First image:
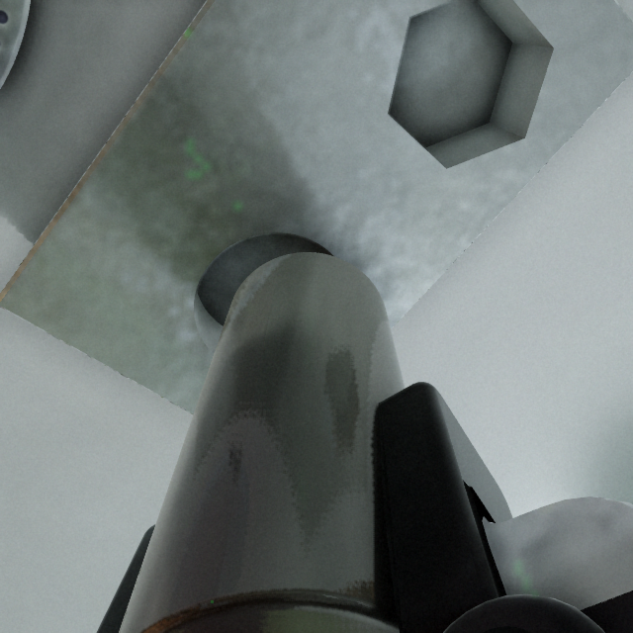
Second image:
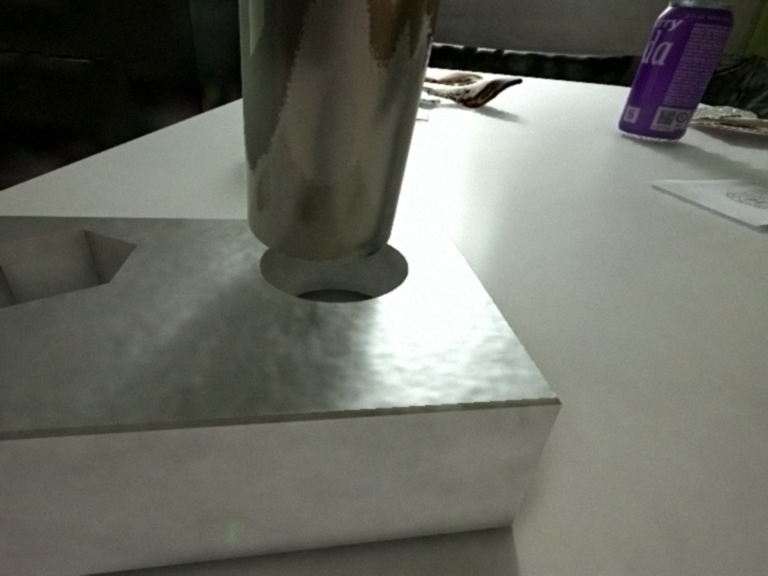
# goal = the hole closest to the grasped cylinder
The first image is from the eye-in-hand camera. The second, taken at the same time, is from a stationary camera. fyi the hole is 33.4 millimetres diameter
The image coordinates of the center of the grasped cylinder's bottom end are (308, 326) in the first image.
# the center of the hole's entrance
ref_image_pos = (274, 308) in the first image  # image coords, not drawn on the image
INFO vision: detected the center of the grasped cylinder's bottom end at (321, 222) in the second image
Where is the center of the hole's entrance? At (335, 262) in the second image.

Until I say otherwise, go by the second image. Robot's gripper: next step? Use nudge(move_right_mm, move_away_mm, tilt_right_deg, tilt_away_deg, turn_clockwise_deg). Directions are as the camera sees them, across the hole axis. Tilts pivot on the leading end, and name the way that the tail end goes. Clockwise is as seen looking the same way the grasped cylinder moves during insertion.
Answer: nudge(3.4, -5.1, -4, 9, 0)
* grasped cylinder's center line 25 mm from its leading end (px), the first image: (305, 390)
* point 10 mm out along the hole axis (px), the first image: (279, 330)
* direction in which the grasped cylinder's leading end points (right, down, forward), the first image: [0.01, -0.40, 0.91]
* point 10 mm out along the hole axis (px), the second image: (336, 221)
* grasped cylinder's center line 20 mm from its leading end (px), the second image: (329, 135)
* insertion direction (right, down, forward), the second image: [-0.08, 0.85, 0.52]
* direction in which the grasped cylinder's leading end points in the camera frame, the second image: [-0.17, 0.75, 0.63]
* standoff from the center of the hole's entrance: 7.5 mm
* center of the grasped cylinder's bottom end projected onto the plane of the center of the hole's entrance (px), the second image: (321, 251)
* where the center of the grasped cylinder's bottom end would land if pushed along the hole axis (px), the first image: (302, 310)
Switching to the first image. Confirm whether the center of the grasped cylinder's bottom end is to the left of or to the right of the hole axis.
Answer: right
